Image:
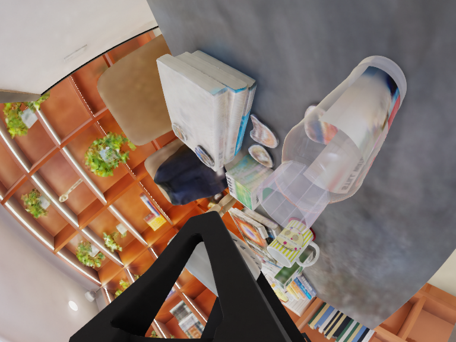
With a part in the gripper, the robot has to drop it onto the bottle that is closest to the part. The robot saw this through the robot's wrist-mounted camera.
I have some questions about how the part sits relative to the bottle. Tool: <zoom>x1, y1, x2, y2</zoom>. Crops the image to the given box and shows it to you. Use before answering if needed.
<zoom>160, 120, 360, 320</zoom>
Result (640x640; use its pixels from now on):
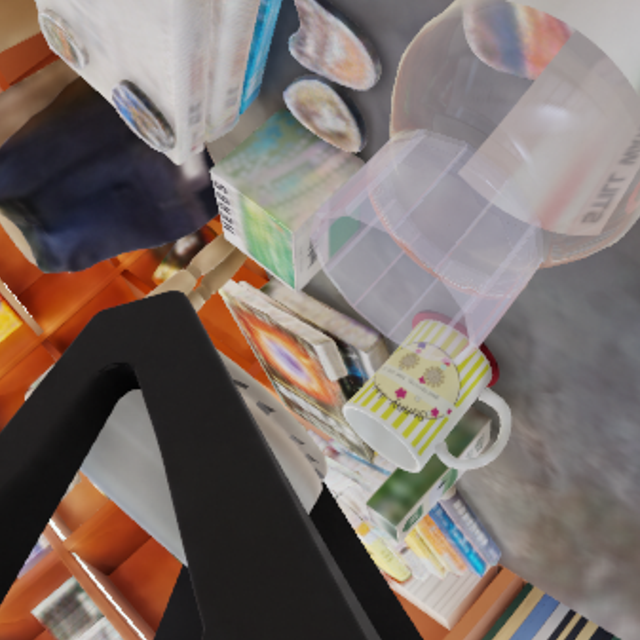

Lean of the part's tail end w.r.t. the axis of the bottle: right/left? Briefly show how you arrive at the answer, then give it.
Leading end at (233, 400)
20 mm back along its center line: (148, 492)
If it were straight, that would be at (142, 487)
The difference has a component of 7.8 px right
At about 6.48 px/mm, that's 7.8 / 6.48 = 1.2 mm
Its tail end leans asin(1.2 / 20) = 3° that way, so its leading end points left
Answer: right

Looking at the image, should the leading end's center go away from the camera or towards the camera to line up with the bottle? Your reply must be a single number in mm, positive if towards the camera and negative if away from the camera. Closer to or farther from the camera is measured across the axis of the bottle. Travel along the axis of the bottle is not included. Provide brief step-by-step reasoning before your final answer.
Leading end at (233, 400), bottle at (389, 290)
Gap along the axis ≈ 31.1 mm
Pushed straight on, it lands at (359, 270)
Its miss has a component of 5.5 px away from the camera
Scale that way ≈ 2.35 px/mm
Offset = 5.5 / 2.35 = 2.3 mm
Answer: 2.3

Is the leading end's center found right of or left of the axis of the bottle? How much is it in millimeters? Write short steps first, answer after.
Leading end at (233, 400), bottle at (389, 290)
Gap along the axis ≈ 31.1 mm
Pushed straight on, it lands at (359, 270)
Its miss has a component of 35.1 px left
Scale that way ≈ 5.83 px/mm
Offset = 35.1 / 5.83 = 6.0 mm
Answer: left, 6.0 mm

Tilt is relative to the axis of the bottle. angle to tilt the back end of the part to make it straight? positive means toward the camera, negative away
-4°

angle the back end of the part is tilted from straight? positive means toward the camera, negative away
+4°

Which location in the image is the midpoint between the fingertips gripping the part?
(210, 388)

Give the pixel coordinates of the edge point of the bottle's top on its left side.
(311, 219)

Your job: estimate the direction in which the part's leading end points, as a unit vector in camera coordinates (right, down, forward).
[0.65, -0.62, 0.43]

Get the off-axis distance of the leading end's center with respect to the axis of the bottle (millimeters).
6.5 mm
